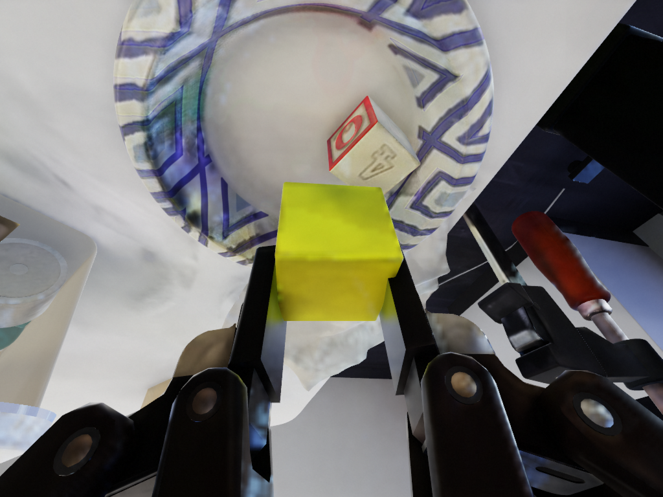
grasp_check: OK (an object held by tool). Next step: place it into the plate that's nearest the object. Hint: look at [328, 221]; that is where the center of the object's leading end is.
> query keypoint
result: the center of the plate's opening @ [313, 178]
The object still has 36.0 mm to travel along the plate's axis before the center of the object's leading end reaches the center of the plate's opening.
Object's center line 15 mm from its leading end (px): [331, 253]
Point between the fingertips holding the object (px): [329, 262]
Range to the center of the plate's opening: 12.6 cm
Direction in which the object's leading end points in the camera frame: [-0.06, -0.72, 0.69]
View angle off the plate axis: 33.2 degrees
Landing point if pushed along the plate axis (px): [325, 164]
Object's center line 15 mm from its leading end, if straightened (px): [330, 254]
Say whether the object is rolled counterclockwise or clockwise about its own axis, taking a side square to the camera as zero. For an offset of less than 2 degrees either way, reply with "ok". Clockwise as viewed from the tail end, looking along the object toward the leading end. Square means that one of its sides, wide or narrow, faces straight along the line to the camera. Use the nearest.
Clockwise
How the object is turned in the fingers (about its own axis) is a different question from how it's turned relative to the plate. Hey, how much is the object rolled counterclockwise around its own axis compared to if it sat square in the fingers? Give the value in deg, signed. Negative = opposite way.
-8.4
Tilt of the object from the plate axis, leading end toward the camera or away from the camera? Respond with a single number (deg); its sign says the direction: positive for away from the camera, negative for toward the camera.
1.2
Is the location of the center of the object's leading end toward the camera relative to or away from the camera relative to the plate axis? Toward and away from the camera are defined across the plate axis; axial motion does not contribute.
Toward
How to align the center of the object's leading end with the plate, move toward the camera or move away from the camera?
Away
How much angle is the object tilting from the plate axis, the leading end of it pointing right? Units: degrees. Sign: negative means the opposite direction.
-0.6
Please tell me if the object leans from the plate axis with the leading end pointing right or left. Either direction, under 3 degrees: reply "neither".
neither
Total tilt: 1.3 degrees
